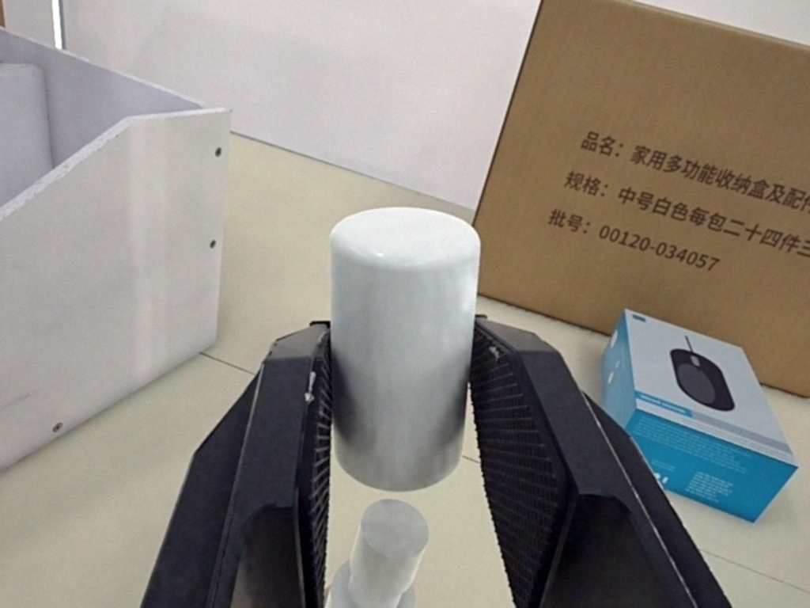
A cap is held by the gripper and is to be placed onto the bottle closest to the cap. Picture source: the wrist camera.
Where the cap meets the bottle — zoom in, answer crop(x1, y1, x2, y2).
crop(140, 118, 630, 608)
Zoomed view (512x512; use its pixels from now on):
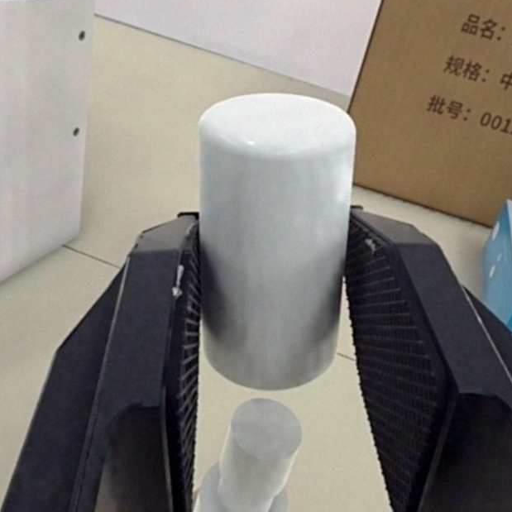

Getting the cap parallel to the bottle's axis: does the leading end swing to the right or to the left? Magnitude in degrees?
11 degrees left

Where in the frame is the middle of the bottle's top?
(267, 425)

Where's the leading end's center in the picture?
(269, 340)

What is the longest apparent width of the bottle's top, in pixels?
74

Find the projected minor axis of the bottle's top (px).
59

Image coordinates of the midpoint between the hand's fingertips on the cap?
(268, 219)

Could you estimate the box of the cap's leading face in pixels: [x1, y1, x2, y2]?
[202, 299, 337, 391]

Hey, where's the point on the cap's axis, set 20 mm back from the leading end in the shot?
(273, 245)

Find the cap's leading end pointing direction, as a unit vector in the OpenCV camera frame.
[-0.03, 0.89, 0.46]

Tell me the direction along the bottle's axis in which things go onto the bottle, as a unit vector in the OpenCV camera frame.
[-0.22, 0.85, 0.48]

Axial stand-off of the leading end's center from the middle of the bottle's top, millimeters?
22 mm

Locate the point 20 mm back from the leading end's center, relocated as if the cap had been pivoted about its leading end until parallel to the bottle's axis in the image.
(296, 251)

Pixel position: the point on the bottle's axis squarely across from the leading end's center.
(293, 346)

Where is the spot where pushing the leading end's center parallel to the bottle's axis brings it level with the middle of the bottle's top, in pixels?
(246, 420)
